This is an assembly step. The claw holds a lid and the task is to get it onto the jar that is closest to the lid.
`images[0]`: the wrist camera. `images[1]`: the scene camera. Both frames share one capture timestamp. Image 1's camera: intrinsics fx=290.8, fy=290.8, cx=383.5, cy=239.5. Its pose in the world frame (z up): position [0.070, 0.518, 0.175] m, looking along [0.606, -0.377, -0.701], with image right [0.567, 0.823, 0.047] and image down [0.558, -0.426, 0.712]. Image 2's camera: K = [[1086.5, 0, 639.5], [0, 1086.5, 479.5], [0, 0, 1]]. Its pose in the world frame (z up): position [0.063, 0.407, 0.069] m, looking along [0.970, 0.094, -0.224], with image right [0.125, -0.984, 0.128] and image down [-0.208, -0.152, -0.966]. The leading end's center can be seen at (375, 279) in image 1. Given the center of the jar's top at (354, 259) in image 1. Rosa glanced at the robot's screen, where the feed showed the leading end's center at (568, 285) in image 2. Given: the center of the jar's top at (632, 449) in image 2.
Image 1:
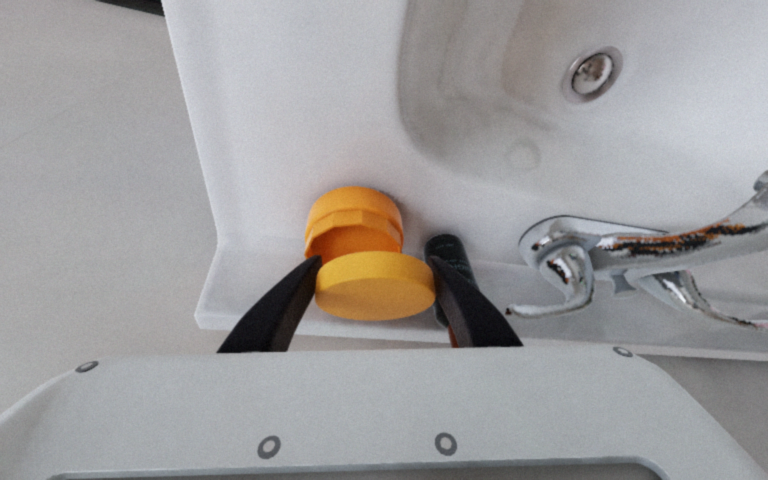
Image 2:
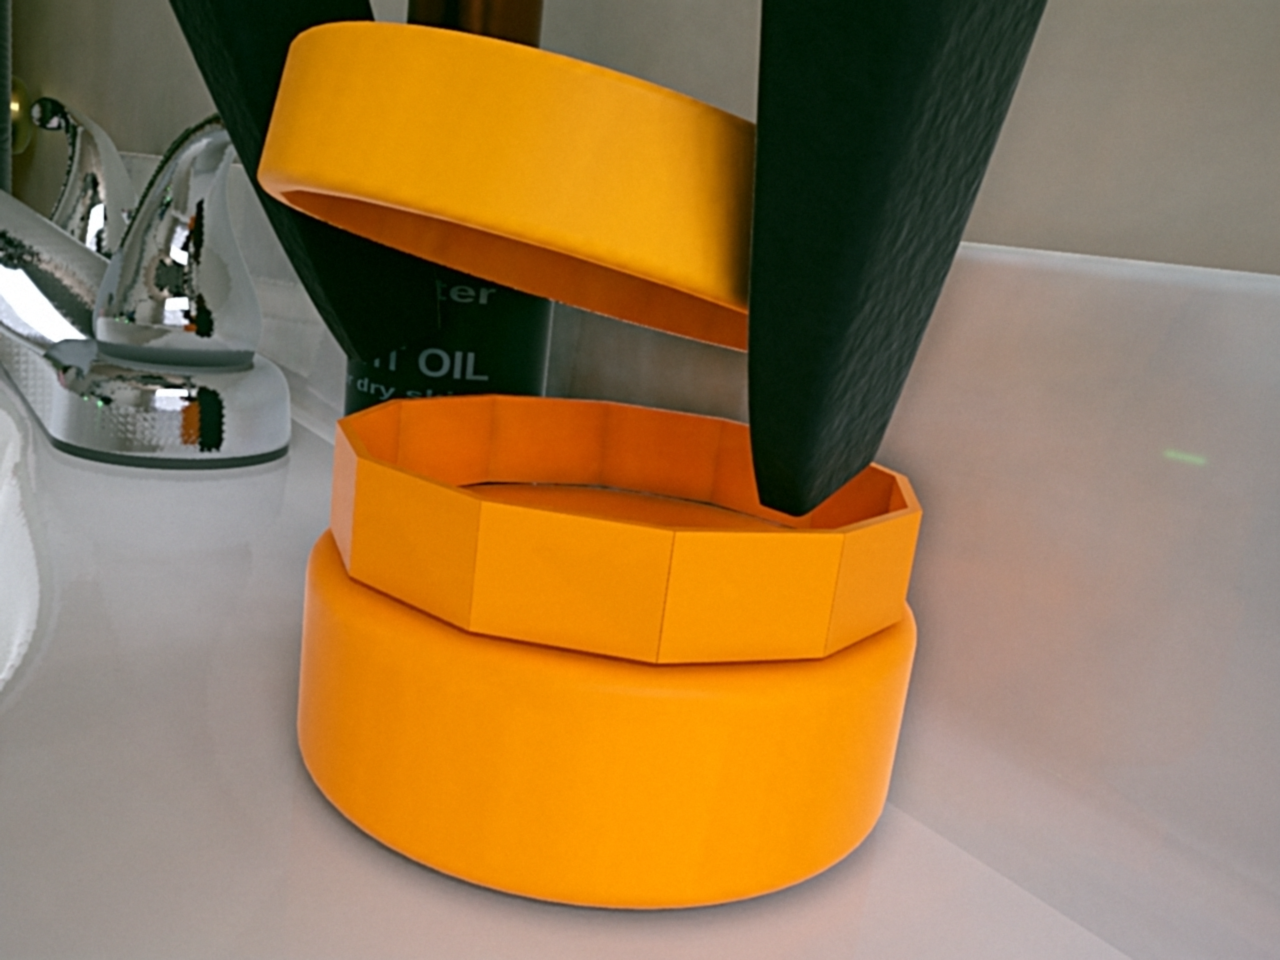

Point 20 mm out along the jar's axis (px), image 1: (353, 283)
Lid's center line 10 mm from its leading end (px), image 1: (375, 293)
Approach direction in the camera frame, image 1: [-0.05, -0.71, 0.70]
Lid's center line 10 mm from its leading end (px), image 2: (591, 205)
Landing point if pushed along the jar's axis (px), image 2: (552, 423)
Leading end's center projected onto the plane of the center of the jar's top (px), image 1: (374, 258)
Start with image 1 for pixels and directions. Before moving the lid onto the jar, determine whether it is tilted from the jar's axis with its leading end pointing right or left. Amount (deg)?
0 degrees
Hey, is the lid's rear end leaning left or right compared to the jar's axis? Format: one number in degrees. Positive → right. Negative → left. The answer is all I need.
0
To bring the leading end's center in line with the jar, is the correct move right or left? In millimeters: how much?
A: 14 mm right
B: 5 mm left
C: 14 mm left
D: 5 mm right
C
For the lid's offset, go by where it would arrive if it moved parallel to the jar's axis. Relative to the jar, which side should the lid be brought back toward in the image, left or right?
Left
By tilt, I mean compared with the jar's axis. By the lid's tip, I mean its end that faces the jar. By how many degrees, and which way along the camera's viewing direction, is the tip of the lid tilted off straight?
12° toward the camera
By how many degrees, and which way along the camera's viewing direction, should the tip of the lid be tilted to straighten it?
12° away from the camera
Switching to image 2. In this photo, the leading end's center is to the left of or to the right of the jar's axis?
Left
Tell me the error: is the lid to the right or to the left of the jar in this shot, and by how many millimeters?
To the left, 10 millimeters
